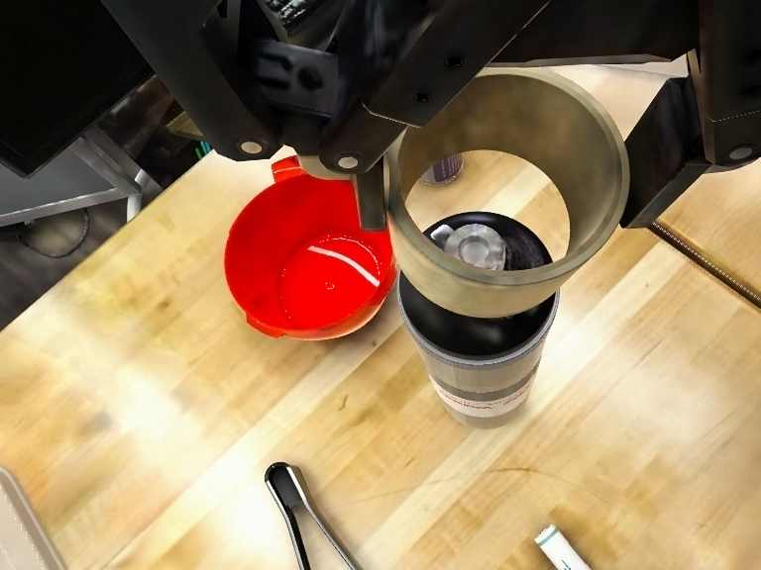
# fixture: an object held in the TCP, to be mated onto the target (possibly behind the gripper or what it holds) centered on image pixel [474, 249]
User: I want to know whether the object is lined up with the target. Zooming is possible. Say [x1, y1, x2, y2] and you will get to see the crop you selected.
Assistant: [360, 100, 650, 390]
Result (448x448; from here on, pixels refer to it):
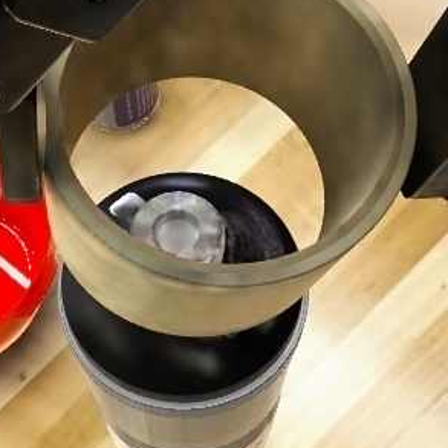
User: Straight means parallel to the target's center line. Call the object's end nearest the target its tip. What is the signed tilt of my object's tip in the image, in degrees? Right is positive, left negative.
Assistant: -6°
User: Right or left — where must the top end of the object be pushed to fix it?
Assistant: It must be pushed to the left.
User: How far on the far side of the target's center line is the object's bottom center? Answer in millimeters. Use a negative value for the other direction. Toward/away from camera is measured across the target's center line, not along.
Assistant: -3.4
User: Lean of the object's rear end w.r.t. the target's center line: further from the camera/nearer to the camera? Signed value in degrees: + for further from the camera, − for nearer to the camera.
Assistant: -7
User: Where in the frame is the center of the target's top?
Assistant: [176, 231]
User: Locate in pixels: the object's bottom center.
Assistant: [192, 194]
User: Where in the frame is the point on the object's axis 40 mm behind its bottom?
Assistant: [217, 118]
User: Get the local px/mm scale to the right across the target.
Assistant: 4.0
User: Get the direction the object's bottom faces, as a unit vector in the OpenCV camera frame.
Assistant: [0.06, 0.24, 0.97]
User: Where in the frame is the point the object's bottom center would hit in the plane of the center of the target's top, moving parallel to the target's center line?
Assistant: [193, 243]
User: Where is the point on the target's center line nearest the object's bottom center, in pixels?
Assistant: [173, 181]
